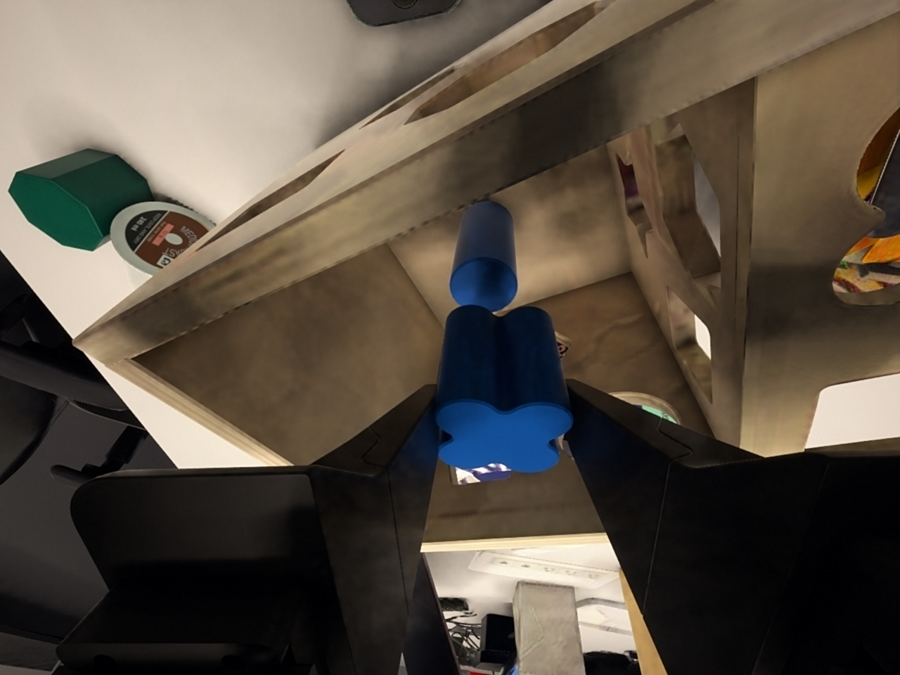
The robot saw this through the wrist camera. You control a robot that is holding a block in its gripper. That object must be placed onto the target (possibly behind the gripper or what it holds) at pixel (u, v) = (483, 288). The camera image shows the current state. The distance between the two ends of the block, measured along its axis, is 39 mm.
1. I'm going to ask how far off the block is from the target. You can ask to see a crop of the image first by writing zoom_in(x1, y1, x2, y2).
zoom_in(340, 240, 610, 510)
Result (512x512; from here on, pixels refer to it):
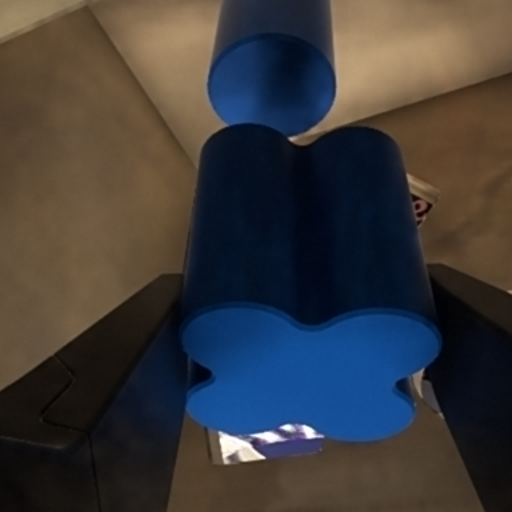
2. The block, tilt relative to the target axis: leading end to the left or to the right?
left
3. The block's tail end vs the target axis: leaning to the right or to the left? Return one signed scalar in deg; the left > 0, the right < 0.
-2
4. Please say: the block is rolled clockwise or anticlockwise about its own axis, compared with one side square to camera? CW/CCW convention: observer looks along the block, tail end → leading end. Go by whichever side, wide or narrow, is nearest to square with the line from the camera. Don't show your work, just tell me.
clockwise
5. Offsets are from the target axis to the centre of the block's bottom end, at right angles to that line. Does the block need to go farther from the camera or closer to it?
Closer to the camera, by 2.5 mm.
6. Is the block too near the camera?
No
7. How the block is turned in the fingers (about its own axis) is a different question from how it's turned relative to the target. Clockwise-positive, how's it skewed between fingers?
+3°
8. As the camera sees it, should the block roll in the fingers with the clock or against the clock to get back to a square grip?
against the clock
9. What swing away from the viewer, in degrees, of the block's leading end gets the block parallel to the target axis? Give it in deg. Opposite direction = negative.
0
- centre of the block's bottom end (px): (296, 197)
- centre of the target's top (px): (271, 92)
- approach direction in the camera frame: [0.10, -0.68, 0.73]
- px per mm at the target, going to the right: 4.5
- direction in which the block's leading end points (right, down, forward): [0.07, -0.68, 0.73]
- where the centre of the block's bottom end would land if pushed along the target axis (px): (296, 102)
